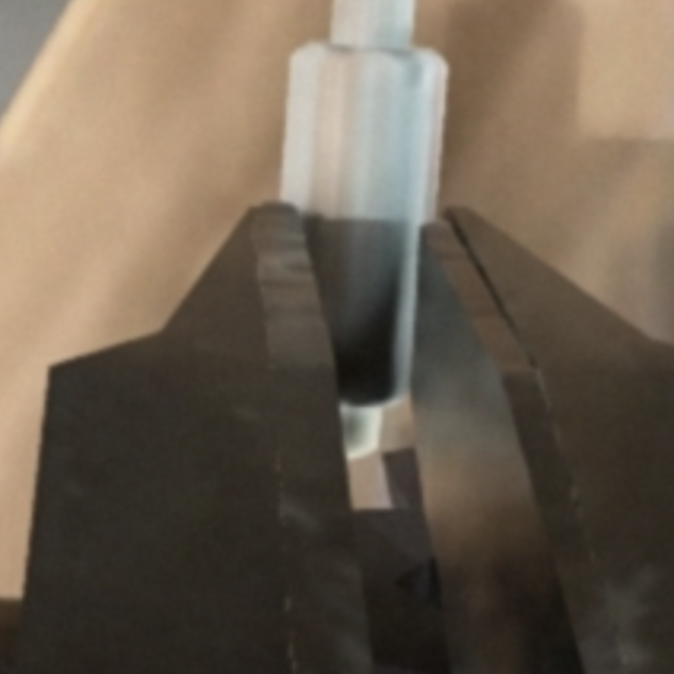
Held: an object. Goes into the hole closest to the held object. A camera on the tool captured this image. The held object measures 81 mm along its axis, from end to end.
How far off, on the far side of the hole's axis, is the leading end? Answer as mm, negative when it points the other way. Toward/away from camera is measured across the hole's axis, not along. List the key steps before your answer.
Leading end at (338, 453), hole at (496, 591)
Gap along the axis ≈ 5.8 mm
Pushed straight in, it lands at (328, 549)
Its miss has a component of 20.1 px farther from the camera
Scale that way ≈ 5.4 px/mm
Offset = 20.1 / 5.4 = 3.7 mm
Final answer: +3.7
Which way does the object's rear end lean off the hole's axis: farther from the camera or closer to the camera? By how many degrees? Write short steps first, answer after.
Leading end at (338, 453)
20 mm back along its center line: (366, 108)
If it were straight, that would be at (372, 109)
The difference has a component of 0.9 px farther from the camera
At about 2.16 px/mm, that's 0.9 / 2.16 = 0.4 mm
Its rear end leans asin(0.4 / 20) = 1° that way, so its leading end points closer to the camera
Final answer: 1° farther
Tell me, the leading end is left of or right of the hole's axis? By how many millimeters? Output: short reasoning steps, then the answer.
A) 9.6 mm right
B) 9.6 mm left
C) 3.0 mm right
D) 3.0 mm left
Leading end at (338, 453), hole at (496, 591)
Gap along the axis ≈ 5.8 mm
Pushed straight in, it lands at (328, 549)
Its miss has a component of 170.7 px left
Scale that way ≈ 17.77 px/mm
Offset = 170.7 / 17.77 = 9.6 mm
Final answer: B
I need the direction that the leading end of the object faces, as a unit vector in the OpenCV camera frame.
[-0.06, 0.99, 0.15]
